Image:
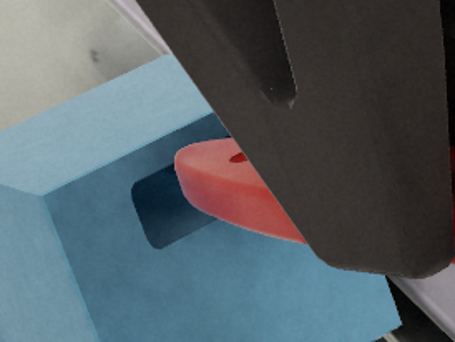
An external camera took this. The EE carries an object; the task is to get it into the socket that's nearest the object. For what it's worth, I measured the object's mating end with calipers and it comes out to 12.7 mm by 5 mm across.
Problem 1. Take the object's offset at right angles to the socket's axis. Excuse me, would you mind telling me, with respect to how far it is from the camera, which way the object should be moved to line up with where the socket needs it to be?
Farther from the camera
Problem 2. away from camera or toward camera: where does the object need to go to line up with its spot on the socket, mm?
away from camera, 3.0 mm
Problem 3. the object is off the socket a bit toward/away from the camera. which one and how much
toward, 3.0 mm
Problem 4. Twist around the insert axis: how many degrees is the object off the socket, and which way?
2°, clockwise
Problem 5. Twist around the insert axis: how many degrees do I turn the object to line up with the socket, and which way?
2°, counterclockwise
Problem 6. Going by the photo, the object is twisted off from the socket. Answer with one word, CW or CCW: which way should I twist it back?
CCW
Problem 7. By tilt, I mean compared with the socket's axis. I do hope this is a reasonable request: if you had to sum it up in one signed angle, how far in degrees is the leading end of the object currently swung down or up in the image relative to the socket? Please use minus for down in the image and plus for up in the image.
-2°
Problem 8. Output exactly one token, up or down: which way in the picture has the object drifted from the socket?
up
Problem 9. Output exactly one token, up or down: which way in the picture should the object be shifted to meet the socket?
down
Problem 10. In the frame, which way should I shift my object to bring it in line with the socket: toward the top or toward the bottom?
bottom
